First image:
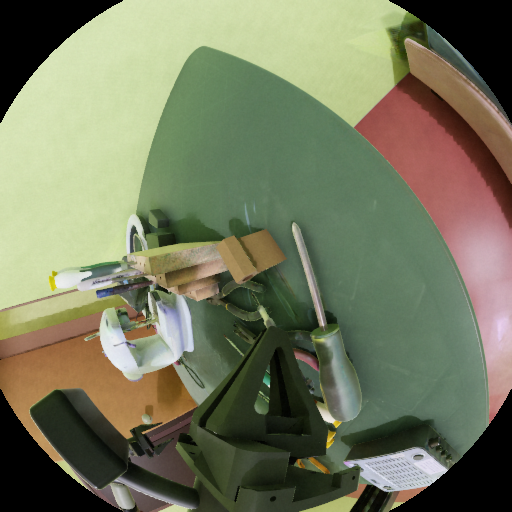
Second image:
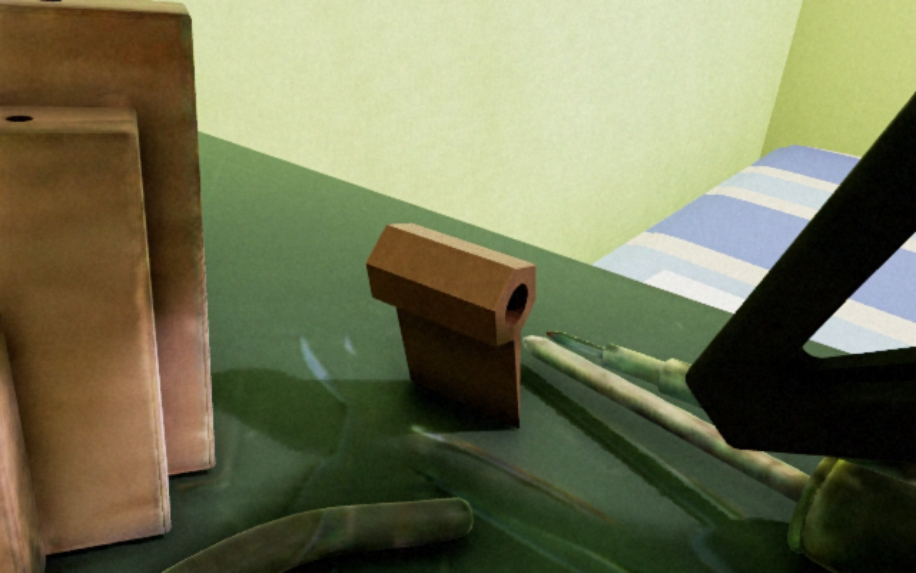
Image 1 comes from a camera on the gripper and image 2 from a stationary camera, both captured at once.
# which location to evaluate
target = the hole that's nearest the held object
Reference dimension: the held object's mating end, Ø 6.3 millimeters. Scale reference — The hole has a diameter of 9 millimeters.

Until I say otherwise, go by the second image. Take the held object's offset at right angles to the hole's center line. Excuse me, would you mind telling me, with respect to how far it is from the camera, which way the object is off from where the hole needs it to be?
Too near the camera
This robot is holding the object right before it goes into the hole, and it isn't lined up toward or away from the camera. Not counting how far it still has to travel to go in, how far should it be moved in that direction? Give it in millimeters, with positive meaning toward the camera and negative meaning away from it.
-4.3 mm
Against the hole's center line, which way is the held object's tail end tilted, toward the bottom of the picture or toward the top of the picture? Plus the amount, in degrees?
1° up
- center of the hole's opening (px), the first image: (247, 277)
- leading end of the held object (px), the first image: (251, 292)
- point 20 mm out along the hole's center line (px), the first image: (262, 302)
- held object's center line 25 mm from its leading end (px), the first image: (268, 322)
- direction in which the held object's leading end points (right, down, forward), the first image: [-0.49, -0.82, 0.29]
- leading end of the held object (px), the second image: (547, 333)
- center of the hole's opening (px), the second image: (516, 305)
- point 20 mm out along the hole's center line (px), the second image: (610, 339)
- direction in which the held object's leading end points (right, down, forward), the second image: [-0.83, -0.29, 0.48]
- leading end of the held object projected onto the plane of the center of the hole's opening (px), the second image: (503, 316)
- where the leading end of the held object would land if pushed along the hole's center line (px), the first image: (244, 281)
